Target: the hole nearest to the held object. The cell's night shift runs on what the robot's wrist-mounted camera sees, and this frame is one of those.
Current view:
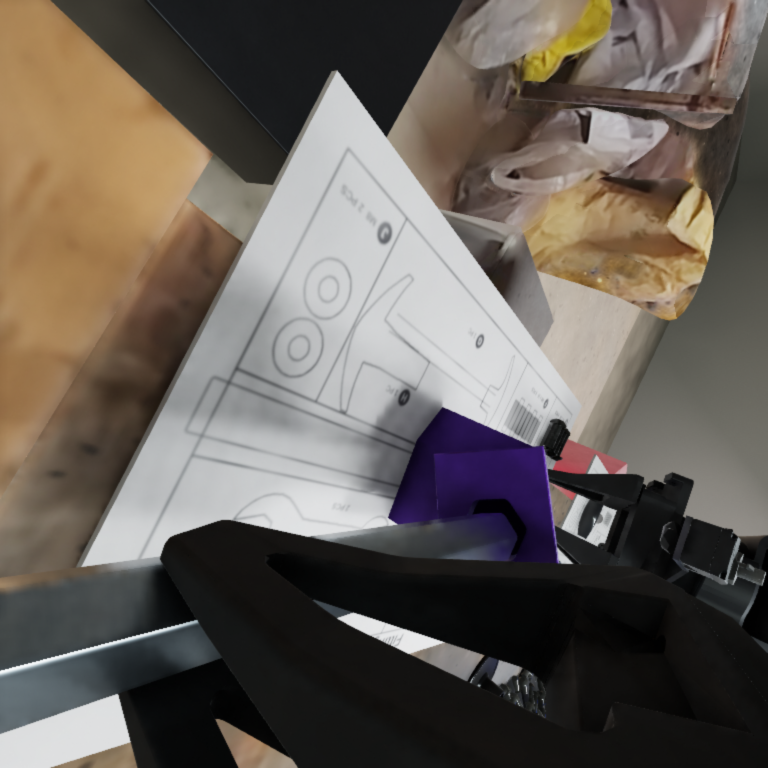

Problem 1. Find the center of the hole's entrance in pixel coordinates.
(493, 529)

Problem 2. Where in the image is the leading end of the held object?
(494, 536)

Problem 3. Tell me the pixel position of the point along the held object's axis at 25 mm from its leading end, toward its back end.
(461, 543)

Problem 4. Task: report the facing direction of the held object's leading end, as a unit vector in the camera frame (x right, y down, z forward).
[0.61, 0.16, 0.78]

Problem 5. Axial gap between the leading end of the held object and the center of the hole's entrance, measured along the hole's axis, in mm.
Can't tell exactly when looking along the axis: about 0 to 8 mm. A side view would settle it.

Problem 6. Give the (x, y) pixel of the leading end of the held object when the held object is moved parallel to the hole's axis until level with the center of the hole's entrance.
(495, 535)

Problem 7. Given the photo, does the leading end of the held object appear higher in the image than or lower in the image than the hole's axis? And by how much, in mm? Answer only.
1.9 mm lower

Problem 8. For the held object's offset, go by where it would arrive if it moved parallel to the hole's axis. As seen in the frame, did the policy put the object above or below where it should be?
Below

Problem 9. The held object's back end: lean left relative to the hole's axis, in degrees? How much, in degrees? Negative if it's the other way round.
18

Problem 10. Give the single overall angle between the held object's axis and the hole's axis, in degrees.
18
